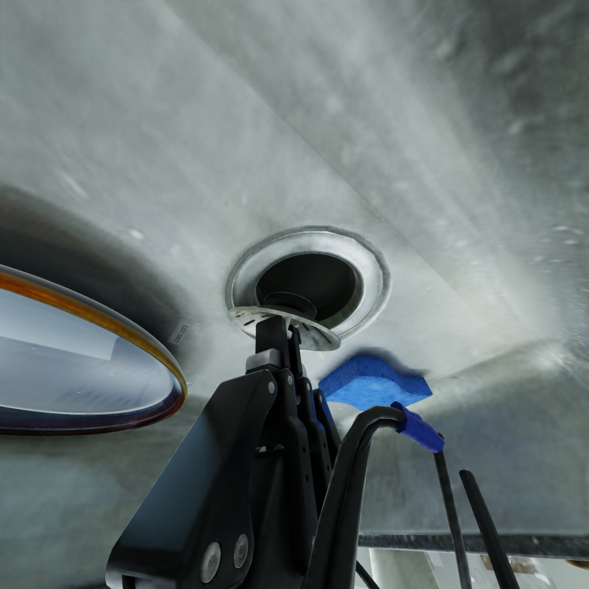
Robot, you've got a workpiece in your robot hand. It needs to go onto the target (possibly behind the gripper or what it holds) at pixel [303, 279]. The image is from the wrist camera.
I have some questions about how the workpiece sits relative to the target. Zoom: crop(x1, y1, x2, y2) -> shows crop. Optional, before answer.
crop(160, 150, 360, 350)
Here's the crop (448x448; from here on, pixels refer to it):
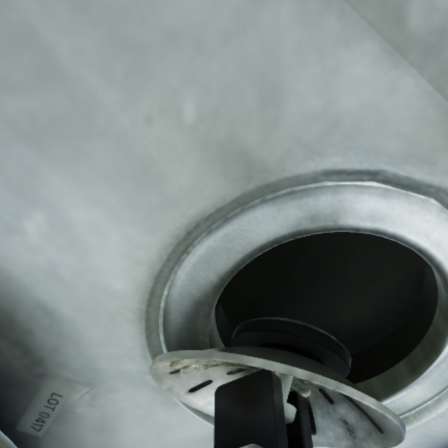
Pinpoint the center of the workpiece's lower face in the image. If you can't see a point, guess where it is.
(294, 341)
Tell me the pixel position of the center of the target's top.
(321, 289)
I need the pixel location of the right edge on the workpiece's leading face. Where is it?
(347, 351)
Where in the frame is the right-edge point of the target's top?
(423, 275)
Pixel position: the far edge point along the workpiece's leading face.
(305, 362)
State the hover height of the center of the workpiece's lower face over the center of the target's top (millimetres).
30.4
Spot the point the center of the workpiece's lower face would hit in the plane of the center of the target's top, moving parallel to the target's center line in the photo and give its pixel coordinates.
(289, 289)
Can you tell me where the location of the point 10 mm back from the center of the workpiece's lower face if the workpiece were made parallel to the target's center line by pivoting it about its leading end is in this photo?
(296, 362)
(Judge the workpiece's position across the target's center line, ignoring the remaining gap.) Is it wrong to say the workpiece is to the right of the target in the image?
Yes
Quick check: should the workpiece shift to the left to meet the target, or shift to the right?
It should shift to the right.
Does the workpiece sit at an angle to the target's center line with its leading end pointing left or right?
right
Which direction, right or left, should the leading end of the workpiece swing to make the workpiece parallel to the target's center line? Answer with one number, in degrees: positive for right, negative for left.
-20
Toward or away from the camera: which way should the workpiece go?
Away from the camera
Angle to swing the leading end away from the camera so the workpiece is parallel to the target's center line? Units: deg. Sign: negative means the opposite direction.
20
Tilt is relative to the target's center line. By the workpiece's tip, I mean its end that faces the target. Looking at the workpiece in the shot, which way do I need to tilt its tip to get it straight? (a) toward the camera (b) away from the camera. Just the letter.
b
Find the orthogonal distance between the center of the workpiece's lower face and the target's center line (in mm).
13.1
